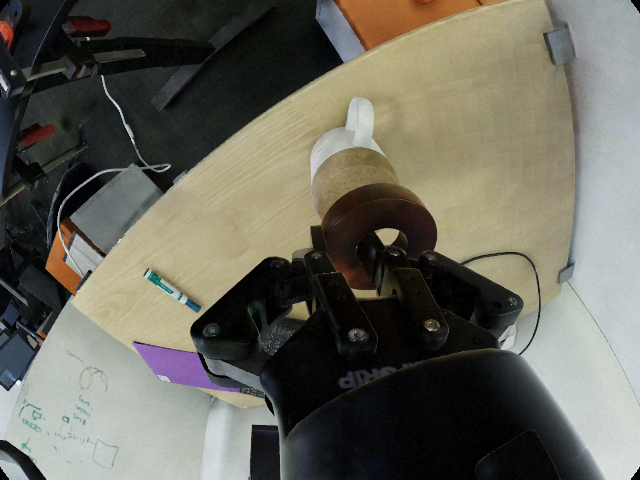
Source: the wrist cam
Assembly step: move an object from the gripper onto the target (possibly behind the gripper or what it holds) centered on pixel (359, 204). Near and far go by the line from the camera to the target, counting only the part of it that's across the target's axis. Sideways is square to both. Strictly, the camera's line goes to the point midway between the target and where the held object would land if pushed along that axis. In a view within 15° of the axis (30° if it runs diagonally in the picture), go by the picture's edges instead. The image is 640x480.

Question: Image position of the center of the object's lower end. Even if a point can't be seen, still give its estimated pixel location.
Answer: [374, 232]
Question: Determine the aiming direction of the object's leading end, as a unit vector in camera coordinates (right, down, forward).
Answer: [-0.09, -0.63, 0.77]
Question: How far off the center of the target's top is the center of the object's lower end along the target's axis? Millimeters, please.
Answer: 62.8 mm
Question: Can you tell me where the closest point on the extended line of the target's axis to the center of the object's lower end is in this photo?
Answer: [373, 248]
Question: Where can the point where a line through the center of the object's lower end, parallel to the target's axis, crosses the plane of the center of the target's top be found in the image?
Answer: [360, 190]
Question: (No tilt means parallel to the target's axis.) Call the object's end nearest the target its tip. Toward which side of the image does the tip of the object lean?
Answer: Left
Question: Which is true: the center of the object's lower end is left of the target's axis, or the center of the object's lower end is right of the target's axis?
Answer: Right
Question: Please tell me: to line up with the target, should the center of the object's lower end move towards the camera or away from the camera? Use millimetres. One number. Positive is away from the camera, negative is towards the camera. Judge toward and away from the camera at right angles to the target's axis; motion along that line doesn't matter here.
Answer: 13.2
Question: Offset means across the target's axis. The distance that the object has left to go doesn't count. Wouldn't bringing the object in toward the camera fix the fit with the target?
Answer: No
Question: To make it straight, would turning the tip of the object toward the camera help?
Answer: No
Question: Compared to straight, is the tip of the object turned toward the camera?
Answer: Yes
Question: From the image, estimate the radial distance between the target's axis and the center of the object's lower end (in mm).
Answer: 13.8 mm
